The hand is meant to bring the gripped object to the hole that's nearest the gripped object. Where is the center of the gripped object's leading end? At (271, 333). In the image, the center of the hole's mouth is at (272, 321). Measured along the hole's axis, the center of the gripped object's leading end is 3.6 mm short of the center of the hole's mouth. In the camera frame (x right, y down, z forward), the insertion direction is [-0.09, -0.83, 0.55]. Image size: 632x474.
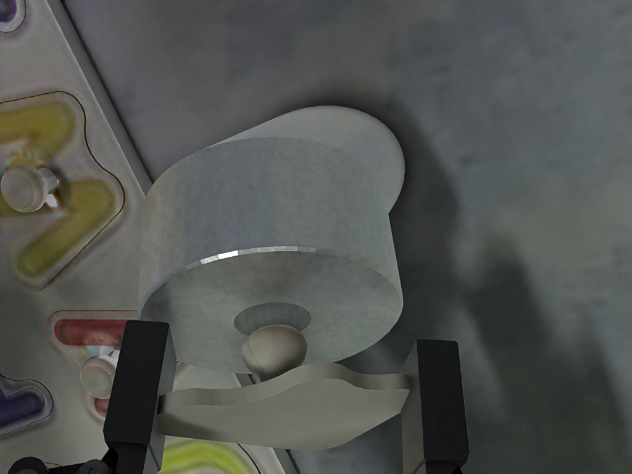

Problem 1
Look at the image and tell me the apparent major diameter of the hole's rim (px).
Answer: 78 px
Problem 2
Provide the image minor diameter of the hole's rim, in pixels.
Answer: 36 px
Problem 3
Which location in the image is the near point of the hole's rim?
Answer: (271, 302)
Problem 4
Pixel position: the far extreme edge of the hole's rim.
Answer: (273, 338)
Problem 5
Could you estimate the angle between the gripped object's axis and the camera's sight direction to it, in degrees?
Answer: 62 degrees
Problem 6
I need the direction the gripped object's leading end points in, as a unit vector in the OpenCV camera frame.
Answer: [-0.18, -0.80, 0.57]
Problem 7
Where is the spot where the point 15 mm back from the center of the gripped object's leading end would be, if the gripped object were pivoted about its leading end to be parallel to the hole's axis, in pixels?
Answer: (276, 409)
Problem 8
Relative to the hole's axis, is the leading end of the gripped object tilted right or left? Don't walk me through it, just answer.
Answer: Left
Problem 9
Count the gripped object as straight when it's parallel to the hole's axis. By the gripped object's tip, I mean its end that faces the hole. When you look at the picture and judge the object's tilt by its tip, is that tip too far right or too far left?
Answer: The tip is too far left.
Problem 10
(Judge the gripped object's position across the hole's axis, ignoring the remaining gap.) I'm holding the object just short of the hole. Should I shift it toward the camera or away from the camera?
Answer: I should shift it away from the camera.
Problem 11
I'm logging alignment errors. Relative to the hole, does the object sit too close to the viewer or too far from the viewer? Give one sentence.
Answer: It sits too close to the viewer.
